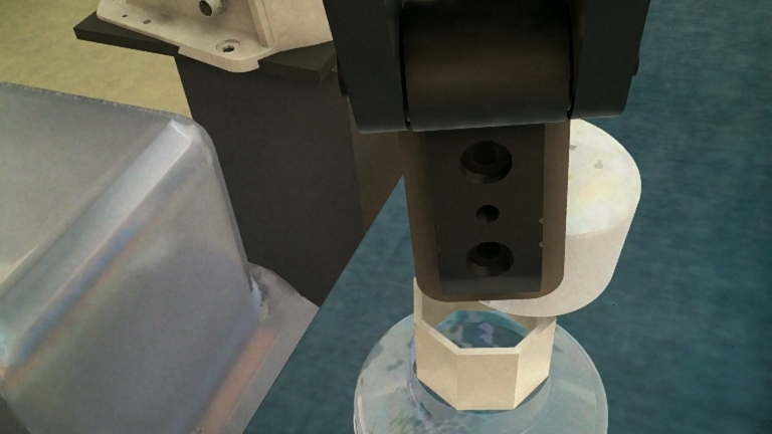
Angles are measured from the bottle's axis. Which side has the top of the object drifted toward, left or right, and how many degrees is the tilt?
Right, 6°

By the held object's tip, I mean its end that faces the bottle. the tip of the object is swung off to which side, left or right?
left

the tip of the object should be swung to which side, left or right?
right

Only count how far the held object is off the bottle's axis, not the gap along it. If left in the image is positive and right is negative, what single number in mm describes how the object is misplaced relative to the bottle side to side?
-7 mm

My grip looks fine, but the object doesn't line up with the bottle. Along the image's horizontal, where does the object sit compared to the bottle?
To the right of it.

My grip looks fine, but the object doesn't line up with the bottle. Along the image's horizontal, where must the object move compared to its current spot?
To the left of it.

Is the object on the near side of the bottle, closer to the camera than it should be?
No

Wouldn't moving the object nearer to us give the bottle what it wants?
Yes

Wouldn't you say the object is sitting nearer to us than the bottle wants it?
No
